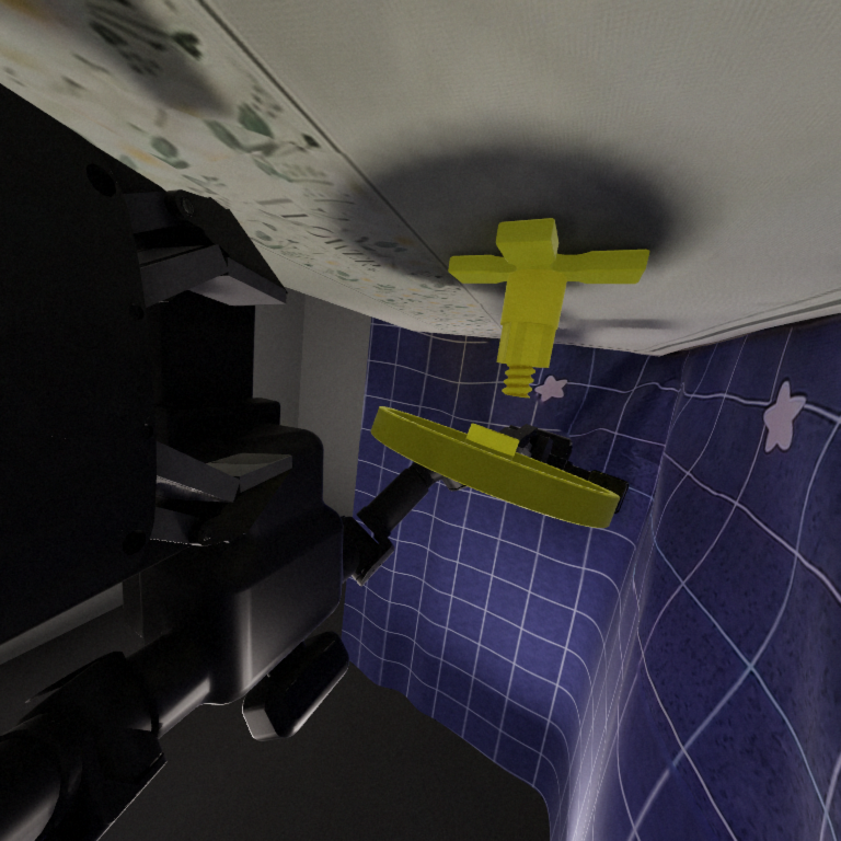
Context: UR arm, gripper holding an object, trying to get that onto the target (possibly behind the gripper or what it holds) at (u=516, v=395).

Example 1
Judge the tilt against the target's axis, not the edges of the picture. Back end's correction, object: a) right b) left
a

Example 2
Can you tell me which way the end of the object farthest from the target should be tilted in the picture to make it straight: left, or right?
Right

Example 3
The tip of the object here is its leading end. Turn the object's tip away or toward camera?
toward

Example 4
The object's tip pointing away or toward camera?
away

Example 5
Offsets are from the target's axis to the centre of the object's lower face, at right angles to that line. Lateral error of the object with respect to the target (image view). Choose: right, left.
Left

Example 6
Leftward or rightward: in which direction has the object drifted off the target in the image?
Leftward
